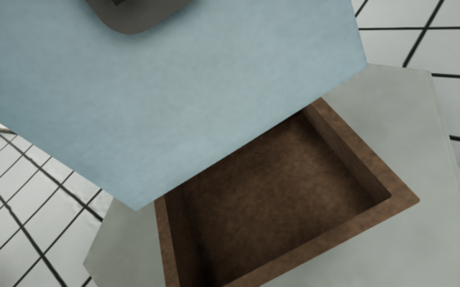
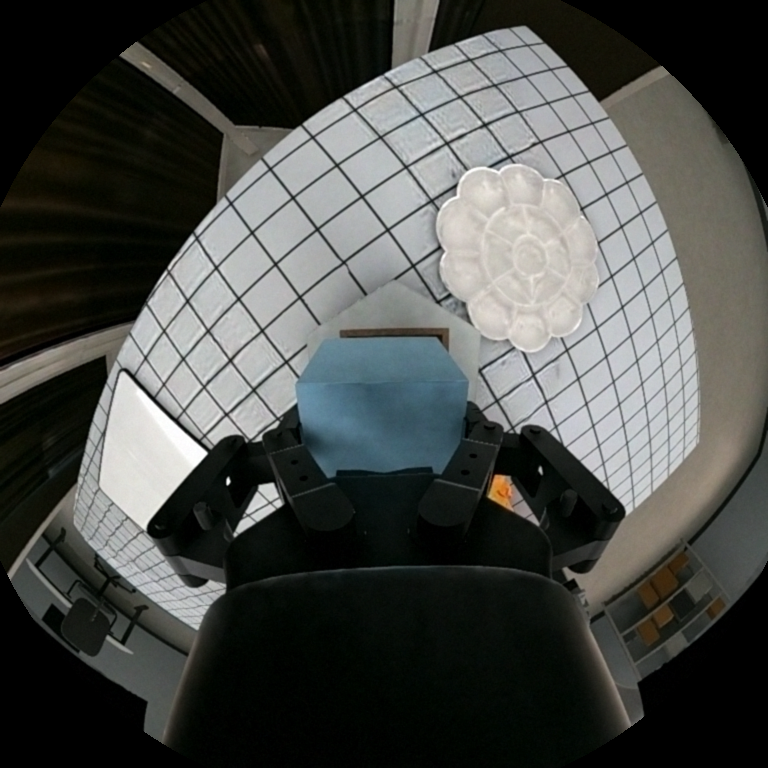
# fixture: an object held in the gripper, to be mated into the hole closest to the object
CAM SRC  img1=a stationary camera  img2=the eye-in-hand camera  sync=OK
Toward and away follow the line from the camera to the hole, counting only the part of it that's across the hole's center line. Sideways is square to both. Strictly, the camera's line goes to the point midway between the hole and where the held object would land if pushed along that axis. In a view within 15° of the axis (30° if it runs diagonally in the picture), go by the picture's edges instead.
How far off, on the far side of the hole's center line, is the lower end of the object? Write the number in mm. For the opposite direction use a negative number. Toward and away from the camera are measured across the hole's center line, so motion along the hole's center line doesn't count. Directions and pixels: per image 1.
10.6
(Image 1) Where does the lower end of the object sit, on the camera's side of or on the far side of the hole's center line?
Far side
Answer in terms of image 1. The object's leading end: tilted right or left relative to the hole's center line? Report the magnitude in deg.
Right, 4°
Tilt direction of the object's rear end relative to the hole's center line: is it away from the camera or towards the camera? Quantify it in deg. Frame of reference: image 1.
0°
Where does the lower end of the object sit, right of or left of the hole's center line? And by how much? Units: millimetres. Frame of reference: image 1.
Right, 8.2 mm
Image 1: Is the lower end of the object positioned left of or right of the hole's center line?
Right
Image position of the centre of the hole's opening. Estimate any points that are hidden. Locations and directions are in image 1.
[246, 171]
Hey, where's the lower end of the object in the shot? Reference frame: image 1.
[214, 79]
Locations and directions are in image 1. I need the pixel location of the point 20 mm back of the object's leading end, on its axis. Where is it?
[180, 32]
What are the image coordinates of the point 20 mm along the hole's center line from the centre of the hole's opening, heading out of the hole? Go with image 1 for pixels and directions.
[225, 140]
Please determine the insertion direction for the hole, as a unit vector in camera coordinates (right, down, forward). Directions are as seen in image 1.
[0.41, 0.61, 0.67]
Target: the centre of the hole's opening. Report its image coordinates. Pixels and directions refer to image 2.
[395, 380]
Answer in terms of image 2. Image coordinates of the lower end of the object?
[381, 388]
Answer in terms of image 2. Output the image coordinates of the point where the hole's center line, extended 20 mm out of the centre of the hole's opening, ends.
[396, 389]
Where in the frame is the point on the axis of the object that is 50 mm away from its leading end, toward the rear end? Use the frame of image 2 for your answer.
[382, 429]
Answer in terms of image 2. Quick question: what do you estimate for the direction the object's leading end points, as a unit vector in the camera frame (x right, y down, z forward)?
[-0.03, -0.40, 0.91]
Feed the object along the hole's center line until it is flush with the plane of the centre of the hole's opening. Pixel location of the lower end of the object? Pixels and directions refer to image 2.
[381, 372]
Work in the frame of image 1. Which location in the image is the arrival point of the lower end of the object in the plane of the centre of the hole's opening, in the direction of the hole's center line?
[253, 144]
